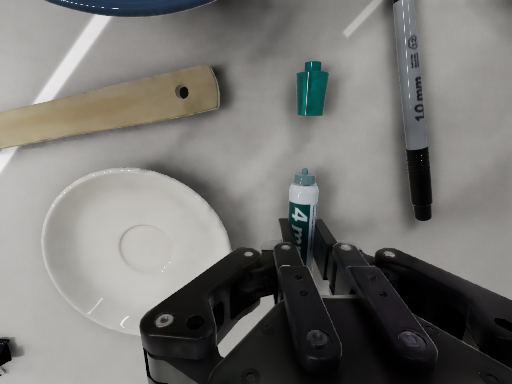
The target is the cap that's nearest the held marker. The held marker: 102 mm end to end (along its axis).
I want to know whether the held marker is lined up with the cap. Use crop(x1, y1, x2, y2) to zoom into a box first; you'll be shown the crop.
crop(180, 60, 370, 250)
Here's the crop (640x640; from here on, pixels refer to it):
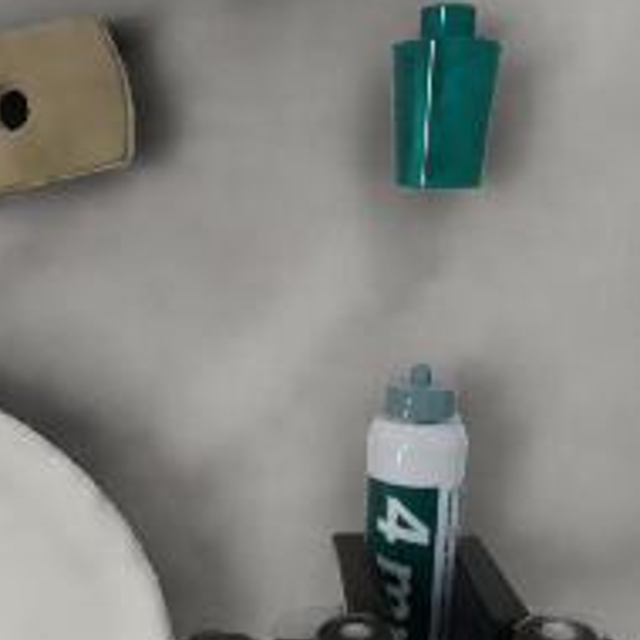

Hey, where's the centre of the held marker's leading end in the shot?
(421, 363)

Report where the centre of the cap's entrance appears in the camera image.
(437, 187)

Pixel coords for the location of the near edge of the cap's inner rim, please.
(437, 187)

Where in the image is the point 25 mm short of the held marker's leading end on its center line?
(413, 498)

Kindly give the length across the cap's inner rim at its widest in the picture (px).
78

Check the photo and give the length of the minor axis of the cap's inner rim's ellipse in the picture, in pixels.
1

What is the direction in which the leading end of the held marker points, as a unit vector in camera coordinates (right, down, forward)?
[0.01, -0.96, -0.27]

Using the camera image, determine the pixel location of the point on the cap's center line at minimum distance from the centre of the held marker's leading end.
(427, 356)

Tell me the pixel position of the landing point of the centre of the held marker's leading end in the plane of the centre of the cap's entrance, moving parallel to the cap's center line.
(432, 187)
